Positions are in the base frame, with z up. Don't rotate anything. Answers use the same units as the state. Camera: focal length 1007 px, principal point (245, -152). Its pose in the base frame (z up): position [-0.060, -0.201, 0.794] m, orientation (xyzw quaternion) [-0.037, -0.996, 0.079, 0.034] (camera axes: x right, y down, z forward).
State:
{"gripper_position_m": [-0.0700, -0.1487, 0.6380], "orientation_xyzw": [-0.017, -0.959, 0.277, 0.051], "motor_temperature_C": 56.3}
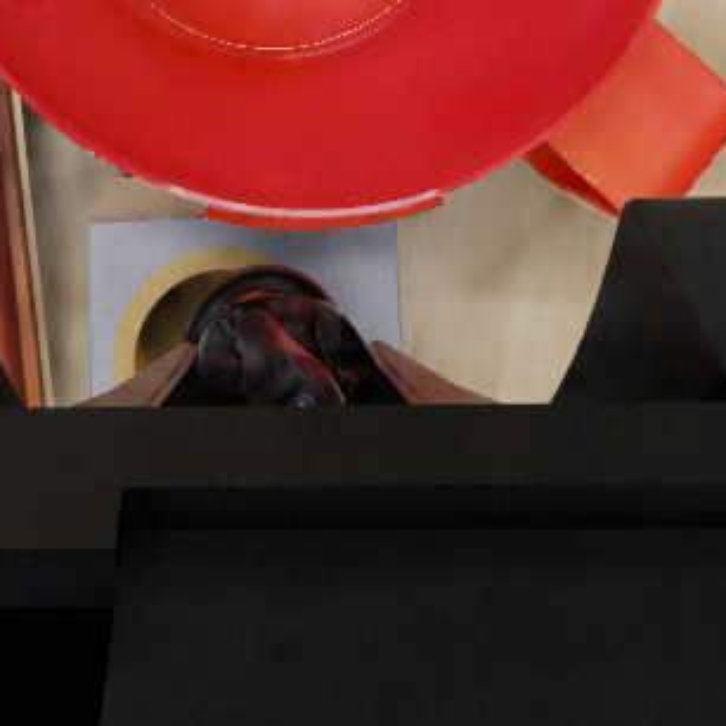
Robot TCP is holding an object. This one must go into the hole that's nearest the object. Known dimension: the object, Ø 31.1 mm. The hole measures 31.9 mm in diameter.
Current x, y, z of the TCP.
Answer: [-0.0700, -0.1487, 0.6380]
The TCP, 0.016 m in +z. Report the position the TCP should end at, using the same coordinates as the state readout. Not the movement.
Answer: [-0.0700, -0.1487, 0.6540]
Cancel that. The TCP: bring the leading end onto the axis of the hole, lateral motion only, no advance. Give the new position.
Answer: [-0.0619, -0.1476, 0.6380]
